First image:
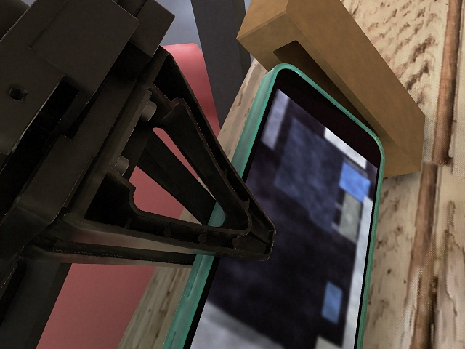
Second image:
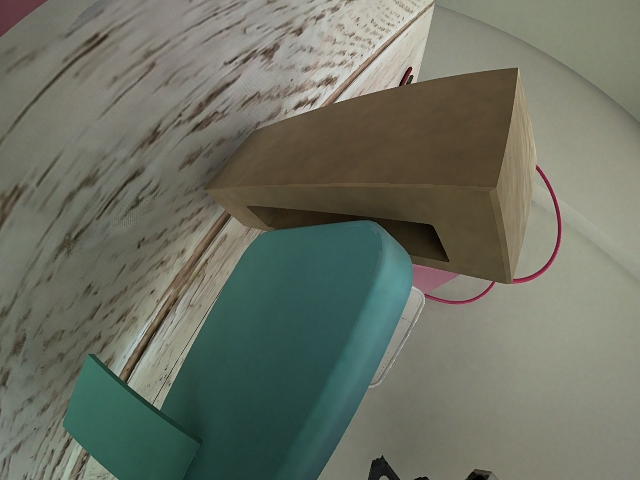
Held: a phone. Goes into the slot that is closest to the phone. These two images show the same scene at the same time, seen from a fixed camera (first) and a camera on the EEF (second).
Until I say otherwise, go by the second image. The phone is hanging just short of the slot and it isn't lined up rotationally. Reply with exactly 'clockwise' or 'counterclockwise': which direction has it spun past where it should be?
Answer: counterclockwise

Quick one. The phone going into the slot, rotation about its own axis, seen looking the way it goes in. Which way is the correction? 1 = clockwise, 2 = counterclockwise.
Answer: 1

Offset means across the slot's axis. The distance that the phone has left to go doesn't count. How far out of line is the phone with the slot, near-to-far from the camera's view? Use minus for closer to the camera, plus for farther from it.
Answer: -0.8 mm

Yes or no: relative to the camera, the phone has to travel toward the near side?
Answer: No

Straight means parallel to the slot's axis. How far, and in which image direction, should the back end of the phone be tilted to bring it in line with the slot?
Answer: 4° to the left

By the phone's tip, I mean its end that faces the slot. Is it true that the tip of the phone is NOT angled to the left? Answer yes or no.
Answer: no
